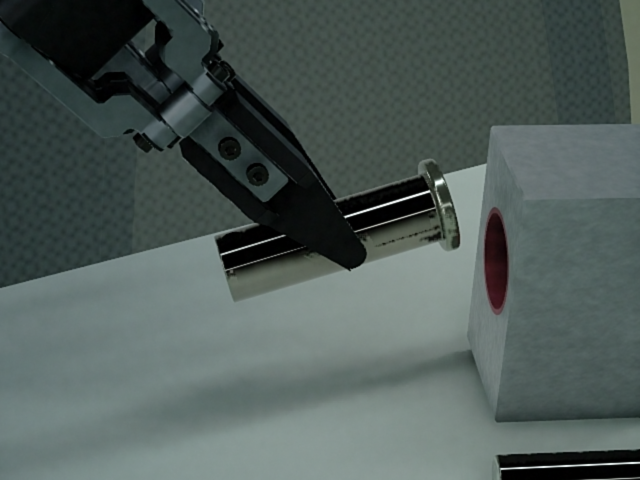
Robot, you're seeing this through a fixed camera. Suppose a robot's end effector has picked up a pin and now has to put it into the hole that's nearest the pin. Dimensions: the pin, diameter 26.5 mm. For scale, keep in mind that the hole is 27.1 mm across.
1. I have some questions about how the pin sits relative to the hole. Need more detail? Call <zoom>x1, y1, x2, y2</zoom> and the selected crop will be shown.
<zoom>170, 60, 550, 440</zoom>
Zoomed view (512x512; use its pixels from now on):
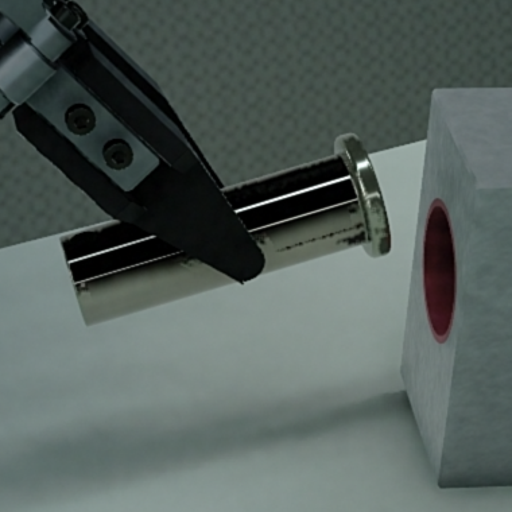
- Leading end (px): x=371, y=192
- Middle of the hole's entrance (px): x=438, y=271
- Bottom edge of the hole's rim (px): x=440, y=336
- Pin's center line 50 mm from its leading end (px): x=141, y=261
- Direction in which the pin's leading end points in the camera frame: [0.96, -0.29, 0.06]
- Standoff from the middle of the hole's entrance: 13 mm
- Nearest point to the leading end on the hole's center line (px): x=375, y=272
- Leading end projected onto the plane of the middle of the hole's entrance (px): x=435, y=191
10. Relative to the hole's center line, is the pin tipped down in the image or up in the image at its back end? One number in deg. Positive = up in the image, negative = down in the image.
-15
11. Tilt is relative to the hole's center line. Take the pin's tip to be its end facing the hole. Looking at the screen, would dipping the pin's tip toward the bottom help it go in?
Yes
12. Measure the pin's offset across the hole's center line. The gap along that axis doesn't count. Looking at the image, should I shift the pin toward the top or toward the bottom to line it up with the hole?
Shift it toward the bottom of the image.
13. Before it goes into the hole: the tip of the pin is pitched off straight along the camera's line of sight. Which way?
Toward the lens
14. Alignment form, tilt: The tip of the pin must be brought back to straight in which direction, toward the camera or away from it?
The tip must be brought back 3° away from the camera.
